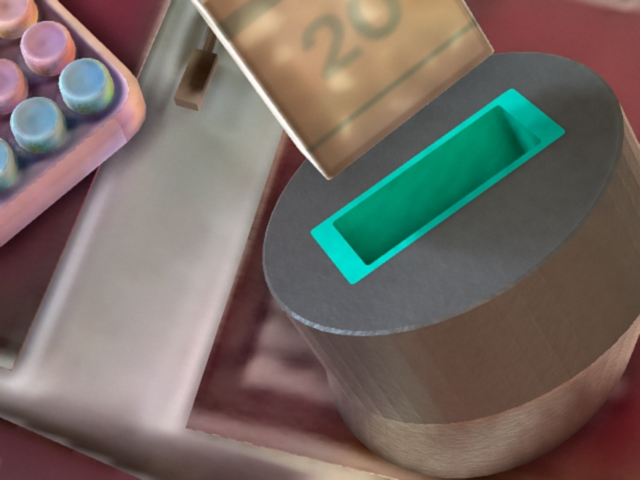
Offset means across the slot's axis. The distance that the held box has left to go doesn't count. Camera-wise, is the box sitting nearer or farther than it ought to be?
farther
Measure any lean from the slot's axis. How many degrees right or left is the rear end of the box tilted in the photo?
3° left.
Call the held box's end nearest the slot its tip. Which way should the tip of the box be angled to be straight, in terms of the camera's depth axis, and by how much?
Away from the camera, 3°
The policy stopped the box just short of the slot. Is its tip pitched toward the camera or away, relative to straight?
Its tip is pitched toward the camera.
